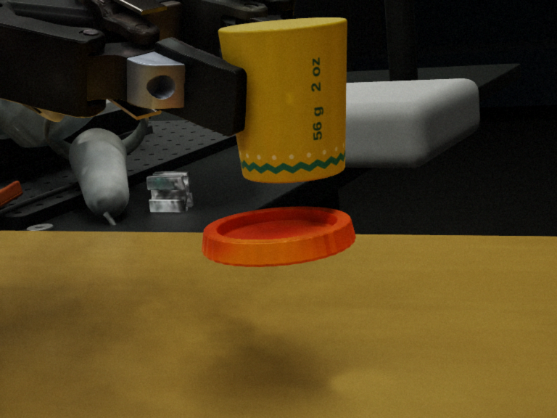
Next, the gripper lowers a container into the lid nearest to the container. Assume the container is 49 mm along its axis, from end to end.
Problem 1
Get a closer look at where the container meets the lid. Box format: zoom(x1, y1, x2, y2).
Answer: zoom(80, 0, 420, 340)
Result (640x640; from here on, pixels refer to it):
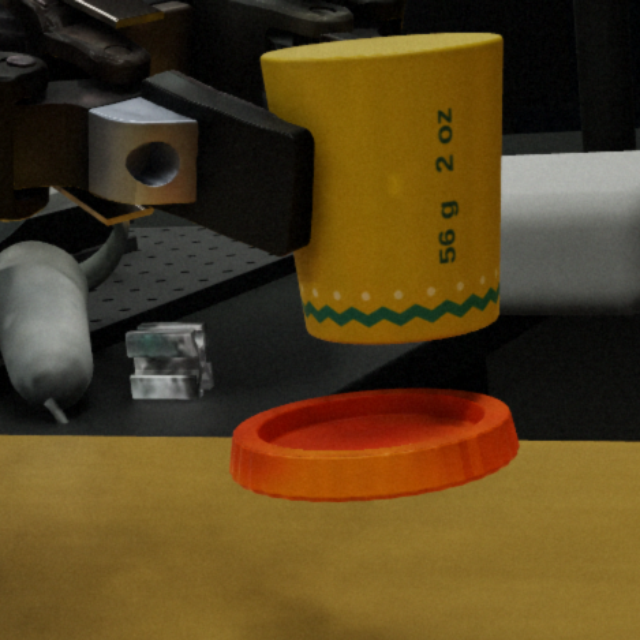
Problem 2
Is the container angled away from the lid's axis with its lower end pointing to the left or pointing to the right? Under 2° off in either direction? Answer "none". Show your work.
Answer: Lower end at (403, 322)
30 mm back along its center line: (389, 154)
If it were straight, that would be at (388, 154)
The difference has a component of 1.0 px to the right
At about 5.72 px/mm, that's 1.0 / 5.72 = 0.2 mm
Its back end leans asin(0.2 / 30) = 0° that way
Answer: none
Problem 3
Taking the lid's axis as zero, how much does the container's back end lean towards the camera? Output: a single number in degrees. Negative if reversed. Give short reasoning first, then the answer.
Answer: If it were straight, the container would be seen about 79° from end-on
It's seen about 78° from end-on
Its back end leans 79 - 78 = 1° nearer to the camera, so its lower end points further from the camera
Answer: +1
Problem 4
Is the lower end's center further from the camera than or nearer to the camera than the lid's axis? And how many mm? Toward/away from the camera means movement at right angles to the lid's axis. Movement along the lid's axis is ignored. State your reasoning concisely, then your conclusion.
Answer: Lower end at (403, 322), lid at (370, 420)
Gap along the axis ≈ 13.7 mm
Pushed straight in, it lands at (409, 397)
Its miss has a component of 19.3 px further from the camera
Scale that way ≈ 1.29 px/mm
Offset = 19.3 / 1.29 = 15.0 mm
Answer: 15.0 mm further
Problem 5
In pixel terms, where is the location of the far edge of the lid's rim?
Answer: (369, 395)
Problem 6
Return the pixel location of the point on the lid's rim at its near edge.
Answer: (372, 448)
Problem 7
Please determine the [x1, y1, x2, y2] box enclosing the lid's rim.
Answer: [258, 393, 484, 450]
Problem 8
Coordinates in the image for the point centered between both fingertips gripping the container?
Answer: (398, 168)
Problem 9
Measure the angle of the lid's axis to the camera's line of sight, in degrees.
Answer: 77
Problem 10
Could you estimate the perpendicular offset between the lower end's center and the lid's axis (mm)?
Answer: 16.6
